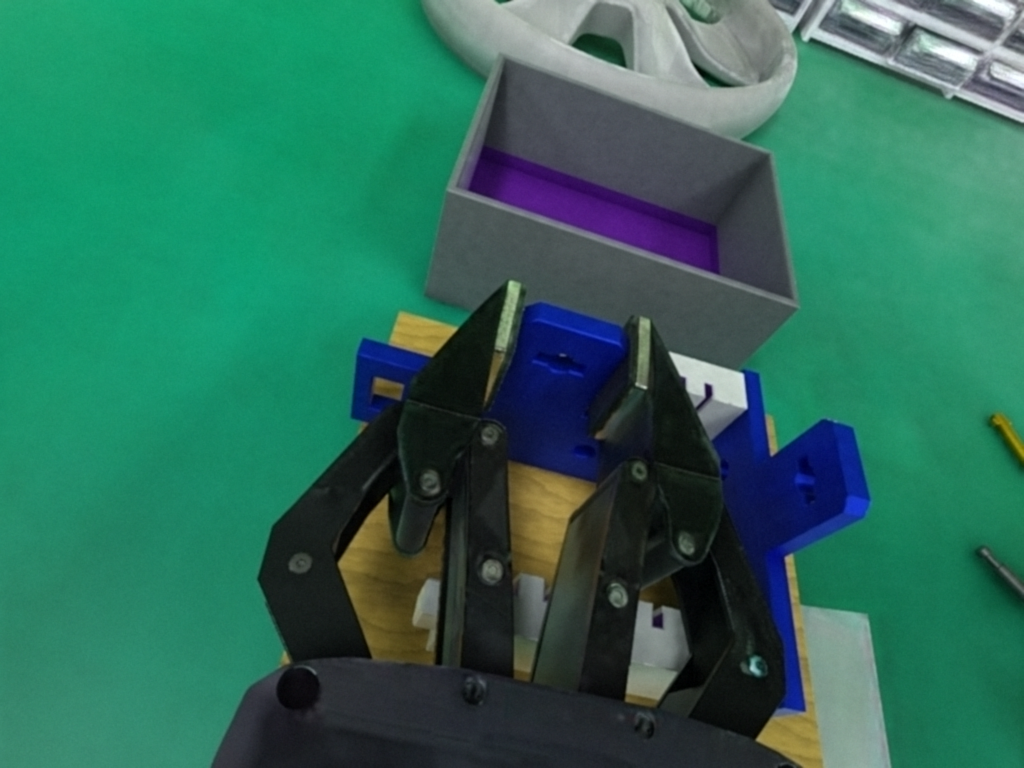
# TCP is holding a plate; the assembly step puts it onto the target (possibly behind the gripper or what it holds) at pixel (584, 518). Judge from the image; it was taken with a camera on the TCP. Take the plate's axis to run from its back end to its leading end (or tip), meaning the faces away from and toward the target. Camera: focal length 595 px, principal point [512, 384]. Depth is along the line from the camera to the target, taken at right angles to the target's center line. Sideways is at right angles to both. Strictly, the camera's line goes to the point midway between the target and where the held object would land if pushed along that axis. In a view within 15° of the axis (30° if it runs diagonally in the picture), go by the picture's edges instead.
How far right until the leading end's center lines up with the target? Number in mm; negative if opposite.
32.0

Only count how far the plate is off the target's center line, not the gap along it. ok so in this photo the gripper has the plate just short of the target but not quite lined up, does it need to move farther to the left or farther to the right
farther to the right

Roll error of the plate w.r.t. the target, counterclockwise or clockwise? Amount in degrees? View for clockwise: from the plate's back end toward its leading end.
0.5° clockwise

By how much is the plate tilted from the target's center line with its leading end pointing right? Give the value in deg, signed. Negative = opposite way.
-0.1
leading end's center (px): [506, 451]
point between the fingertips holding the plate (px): [562, 333]
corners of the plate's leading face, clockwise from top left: [355, 402], [650, 482], [650, 498], [349, 418]
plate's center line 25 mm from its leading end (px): [529, 412]
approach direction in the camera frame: [-0.26, 0.54, 0.80]
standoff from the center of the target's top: 2.8 mm
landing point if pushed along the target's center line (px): [504, 455]
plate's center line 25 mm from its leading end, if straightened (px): [529, 412]
